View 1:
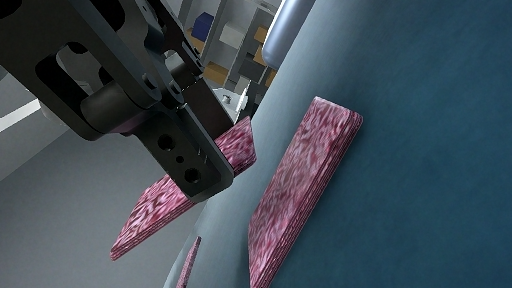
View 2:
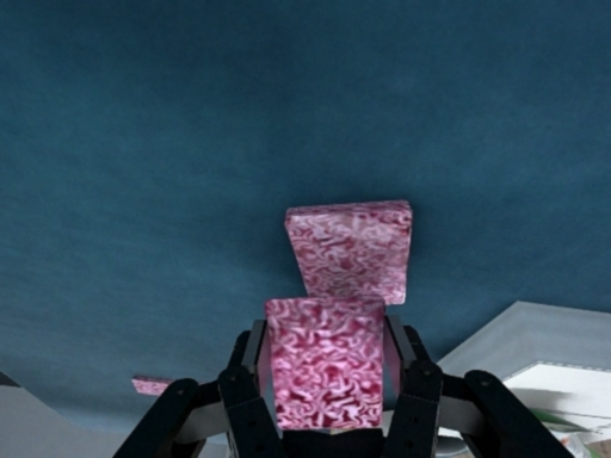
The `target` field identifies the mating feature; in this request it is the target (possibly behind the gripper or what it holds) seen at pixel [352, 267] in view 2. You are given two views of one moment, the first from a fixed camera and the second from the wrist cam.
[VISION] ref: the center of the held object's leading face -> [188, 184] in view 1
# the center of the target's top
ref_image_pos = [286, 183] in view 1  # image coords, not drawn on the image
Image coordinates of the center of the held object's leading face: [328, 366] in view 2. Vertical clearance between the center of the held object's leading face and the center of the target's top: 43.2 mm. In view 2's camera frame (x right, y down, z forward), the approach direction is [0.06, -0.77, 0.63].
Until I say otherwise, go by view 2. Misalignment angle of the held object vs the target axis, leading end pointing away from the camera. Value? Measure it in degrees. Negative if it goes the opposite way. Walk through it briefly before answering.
If it were straight, the held object would be seen about 71° from end-on
It's seen about 44° from end-on
Its tail end leans 71 - 44 = 27° towards the camera, so its leading end points away from the camera
Final answer: 27
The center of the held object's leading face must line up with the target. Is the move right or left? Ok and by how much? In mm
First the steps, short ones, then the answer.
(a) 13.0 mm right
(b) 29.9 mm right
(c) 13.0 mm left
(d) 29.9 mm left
Leading end at [328, 366], target at [352, 267]
Gap along the axis ≈ 43.2 mm
Pushed straight on, it lands at [329, 293]
Its miss has a component of 22.8 px left
Scale that way ≈ 1.76 px/mm
Offset = 22.8 / 1.76 = 13.0 mm
Final answer: a
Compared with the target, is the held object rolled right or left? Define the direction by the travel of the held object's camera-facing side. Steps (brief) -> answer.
Across its leading end, its midline runs from [273, 368] to [383, 363]
Matched to the target, that would run from [274, 371] to [383, 360]
So it's rolled about 4° right
Final answer: right
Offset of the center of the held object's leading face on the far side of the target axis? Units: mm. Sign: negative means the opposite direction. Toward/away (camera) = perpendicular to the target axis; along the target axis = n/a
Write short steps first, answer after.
View 2: leading end at [328, 366], target at [352, 267]
View 1: leading end at [188, 184], target at [286, 183]
Let g be the gap along the axis, d the offset away from view 2's camera, and s the offset to the right in view 2
s ≈ -13.0 mm
In view 2 it looks 51.6 mm out along the axis: 0.84 g + 0.55 d + 0.02 s = 51.6
In view 1 it looks 21.8 mm across the axis (down is positive): 0.93 d + 0.38 s = 21.8
Solving: g = 42.9 mm, d = 28.8 mm
Final answer: 28.8
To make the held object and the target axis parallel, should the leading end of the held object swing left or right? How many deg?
right, 4 deg
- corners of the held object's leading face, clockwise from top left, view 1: [144, 198], [249, 121], [257, 161], [110, 264]
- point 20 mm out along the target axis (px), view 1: [249, 166]
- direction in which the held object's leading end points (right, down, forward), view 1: [0.59, 0.73, 0.34]
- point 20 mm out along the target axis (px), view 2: [353, 301]
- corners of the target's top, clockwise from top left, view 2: [282, 216], [414, 208], [404, 305], [311, 307]
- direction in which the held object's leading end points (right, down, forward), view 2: [0.01, -0.39, 0.92]
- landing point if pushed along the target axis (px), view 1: [260, 213]
